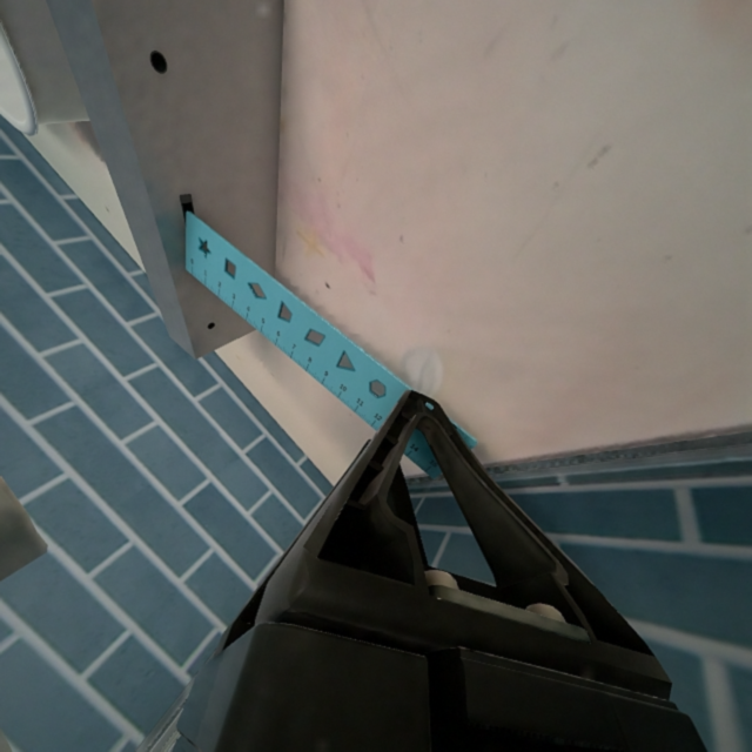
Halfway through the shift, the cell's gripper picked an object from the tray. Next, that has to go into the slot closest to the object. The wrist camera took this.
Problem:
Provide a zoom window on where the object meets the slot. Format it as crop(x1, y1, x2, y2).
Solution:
crop(90, 140, 350, 400)
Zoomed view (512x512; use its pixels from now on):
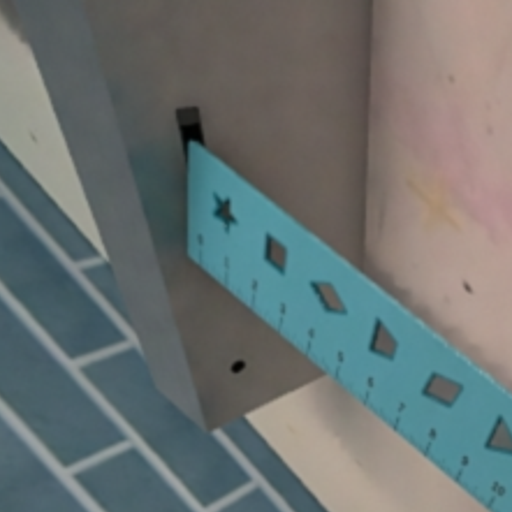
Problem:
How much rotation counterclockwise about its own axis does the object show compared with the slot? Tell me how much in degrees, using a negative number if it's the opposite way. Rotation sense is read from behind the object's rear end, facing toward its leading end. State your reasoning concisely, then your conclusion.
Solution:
Across its leading end, its midline runs from (190, 255) to (191, 139)
Matched to the slot, that would run from (201, 253) to (178, 139)
So it's rolled about 12° clockwise
Final answer: -12
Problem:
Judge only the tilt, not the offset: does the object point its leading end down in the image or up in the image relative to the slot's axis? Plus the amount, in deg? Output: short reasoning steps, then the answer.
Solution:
Leading end at (191, 201)
50 mm back along its center line: (333, 318)
If it were straight, that would be at (333, 314)
The difference has a component of 2.9 px down in the image
At about 4.32 px/mm, that's 2.9 / 4.32 = 0.7 mm
Its rear end leans asin(0.7 / 50) = 1° that way, so its leading end points up in the image
Final answer: up, 1°
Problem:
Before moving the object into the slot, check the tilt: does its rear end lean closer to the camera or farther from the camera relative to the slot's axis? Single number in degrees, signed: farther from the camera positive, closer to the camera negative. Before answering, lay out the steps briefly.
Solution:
Leading end at (191, 201)
50 mm back along its center line: (333, 318)
If it were straight, that would be at (333, 314)
The difference has a component of 2.7 px farther from the camera
At about 2.88 px/mm, that's 2.7 / 2.88 = 0.9 mm
Its rear end leans asin(0.9 / 50) = 1° that way, so its leading end points closer to the camera
Final answer: +1
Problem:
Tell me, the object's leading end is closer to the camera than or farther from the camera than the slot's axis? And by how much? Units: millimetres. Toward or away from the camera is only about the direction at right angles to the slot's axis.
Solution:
closer, 2.2 mm
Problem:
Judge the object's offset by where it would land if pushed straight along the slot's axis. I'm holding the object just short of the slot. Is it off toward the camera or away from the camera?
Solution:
It's off toward the camera.
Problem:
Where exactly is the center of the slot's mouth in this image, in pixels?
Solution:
(203, 192)
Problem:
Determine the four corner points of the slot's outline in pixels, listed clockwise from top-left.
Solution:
(180, 125), (199, 123), (222, 247), (206, 251)
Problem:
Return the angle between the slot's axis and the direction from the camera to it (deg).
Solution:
40°
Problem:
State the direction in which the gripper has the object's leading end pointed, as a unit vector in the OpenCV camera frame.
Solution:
[-0.77, -0.62, 0.15]
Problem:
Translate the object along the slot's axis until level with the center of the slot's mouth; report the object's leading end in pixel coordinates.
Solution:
(187, 198)
